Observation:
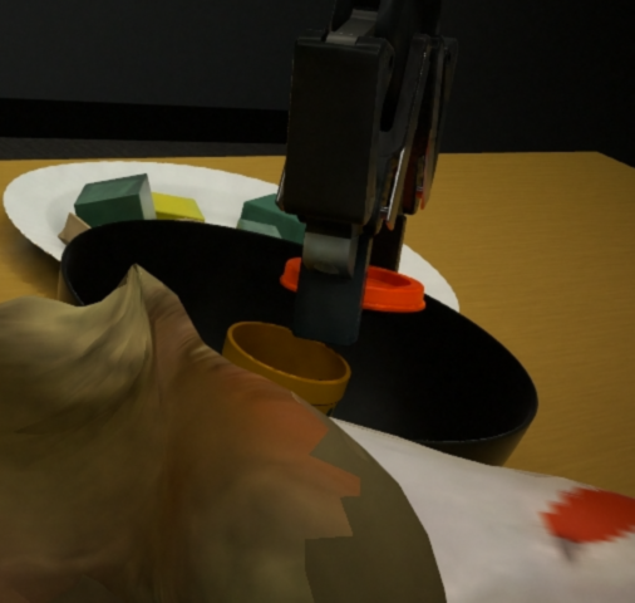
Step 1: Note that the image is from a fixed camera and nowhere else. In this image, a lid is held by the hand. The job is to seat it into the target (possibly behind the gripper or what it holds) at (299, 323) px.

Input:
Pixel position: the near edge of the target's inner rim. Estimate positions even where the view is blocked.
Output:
[267, 413]
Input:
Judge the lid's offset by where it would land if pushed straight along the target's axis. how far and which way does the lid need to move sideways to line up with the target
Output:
14.5 mm left
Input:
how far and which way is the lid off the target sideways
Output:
14.5 mm right
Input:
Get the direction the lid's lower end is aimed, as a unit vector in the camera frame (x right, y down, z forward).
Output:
[-0.17, 0.97, 0.18]
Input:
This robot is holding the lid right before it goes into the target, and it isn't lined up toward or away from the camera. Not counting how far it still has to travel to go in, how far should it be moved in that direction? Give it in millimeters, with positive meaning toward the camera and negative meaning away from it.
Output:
+11.3 mm
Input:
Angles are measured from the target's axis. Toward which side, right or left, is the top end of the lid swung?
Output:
left
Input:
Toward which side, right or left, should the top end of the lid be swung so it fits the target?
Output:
right
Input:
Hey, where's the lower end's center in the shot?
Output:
[352, 295]
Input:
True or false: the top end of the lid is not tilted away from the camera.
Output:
False
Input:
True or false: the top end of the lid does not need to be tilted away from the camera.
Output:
True
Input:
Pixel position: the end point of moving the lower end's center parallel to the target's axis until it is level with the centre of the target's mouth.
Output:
[342, 326]
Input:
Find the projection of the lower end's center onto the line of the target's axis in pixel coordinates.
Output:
[309, 292]
